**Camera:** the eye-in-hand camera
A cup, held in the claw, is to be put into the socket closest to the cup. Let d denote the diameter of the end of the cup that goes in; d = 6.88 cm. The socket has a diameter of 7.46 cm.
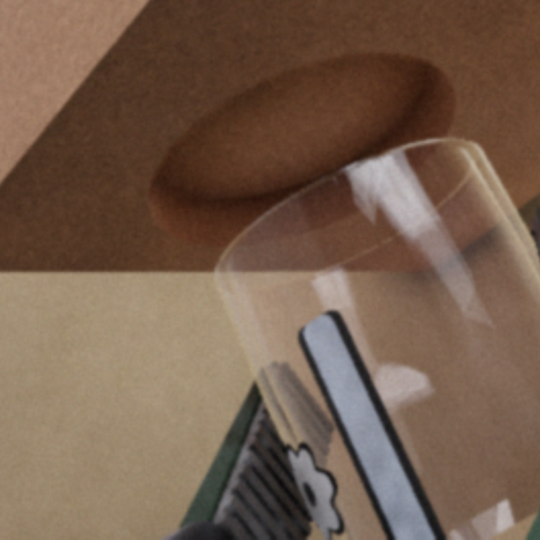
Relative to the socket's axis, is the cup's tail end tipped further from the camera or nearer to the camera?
Further

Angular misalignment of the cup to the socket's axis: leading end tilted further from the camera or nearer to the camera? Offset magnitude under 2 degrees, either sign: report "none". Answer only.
Nearer

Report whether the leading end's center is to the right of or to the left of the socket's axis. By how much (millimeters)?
Right, 3 mm

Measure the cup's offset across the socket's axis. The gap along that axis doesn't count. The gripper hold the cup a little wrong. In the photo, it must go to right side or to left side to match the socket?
Left side

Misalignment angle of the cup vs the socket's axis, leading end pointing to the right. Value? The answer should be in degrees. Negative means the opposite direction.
-2

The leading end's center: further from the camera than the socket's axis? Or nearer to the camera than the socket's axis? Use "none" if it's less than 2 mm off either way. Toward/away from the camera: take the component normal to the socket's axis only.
Further

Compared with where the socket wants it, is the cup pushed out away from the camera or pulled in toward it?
Pushed out
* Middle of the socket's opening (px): (312, 162)
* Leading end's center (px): (353, 219)
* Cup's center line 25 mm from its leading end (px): (400, 314)
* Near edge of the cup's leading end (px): (334, 170)
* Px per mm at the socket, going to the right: 4.3
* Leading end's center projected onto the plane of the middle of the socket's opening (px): (332, 171)
